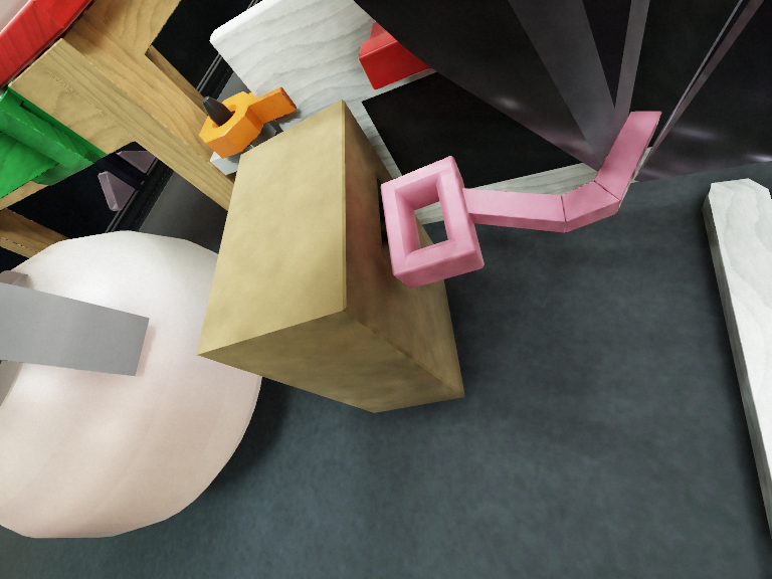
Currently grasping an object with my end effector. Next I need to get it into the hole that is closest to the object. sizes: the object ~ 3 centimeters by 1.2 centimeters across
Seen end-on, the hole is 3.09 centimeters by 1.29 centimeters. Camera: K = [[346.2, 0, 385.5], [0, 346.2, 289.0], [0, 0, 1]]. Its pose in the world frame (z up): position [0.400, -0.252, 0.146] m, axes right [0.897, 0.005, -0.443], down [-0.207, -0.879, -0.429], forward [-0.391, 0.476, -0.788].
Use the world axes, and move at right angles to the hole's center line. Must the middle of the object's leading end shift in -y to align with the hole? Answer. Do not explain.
No
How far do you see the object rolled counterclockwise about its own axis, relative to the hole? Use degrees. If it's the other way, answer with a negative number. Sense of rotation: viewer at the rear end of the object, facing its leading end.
+9.2
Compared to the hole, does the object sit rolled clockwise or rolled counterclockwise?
Counterclockwise
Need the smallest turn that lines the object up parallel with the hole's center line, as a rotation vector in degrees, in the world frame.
[0, 0, 1]
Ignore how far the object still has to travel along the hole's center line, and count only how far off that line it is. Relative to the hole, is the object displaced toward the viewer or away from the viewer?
Toward the viewer
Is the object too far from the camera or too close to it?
Too close to the camera, by 14.7 mm.
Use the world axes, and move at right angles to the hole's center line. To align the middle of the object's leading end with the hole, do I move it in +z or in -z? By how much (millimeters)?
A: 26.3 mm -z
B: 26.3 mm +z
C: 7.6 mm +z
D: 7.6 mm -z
D
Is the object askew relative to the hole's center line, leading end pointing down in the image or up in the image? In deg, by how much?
Up, 1.0°
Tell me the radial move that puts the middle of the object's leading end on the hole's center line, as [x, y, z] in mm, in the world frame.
[-1.1, 13.4, -7.6]
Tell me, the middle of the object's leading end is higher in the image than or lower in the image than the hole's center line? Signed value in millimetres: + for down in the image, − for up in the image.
+4.8
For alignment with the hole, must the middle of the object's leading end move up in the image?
Yes
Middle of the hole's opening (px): (388, 221)
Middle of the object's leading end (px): (393, 236)
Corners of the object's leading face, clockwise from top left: (378, 183), (395, 203), (408, 290), (391, 277)
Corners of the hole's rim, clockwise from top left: (376, 175), (393, 200), (400, 270), (382, 248)
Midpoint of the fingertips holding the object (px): (621, 168)
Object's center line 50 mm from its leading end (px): (585, 169)
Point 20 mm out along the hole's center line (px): (446, 199)
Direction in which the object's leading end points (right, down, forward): [-0.90, 0.26, 0.35]
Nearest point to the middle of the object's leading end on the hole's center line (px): (400, 217)
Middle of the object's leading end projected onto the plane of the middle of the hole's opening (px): (380, 241)
